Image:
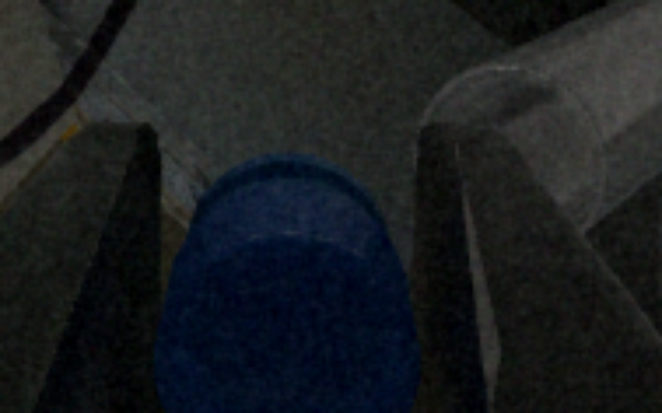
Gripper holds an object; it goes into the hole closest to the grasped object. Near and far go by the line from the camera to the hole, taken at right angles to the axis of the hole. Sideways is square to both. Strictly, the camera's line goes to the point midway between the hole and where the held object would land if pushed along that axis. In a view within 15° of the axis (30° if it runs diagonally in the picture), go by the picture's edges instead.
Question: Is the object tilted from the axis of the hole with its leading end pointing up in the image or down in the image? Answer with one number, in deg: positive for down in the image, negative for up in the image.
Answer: -18
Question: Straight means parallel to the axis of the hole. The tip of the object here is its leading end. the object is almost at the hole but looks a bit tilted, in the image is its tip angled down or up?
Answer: its tip is angled up.
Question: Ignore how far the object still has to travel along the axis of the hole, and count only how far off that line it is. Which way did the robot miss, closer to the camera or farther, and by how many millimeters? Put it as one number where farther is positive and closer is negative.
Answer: +6 mm
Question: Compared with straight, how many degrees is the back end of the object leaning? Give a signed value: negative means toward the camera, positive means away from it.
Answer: -14°
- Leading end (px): (287, 239)
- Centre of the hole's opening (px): (509, 162)
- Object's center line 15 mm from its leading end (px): (287, 350)
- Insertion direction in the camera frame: [0.38, -0.02, 0.92]
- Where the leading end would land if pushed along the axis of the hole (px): (403, 173)
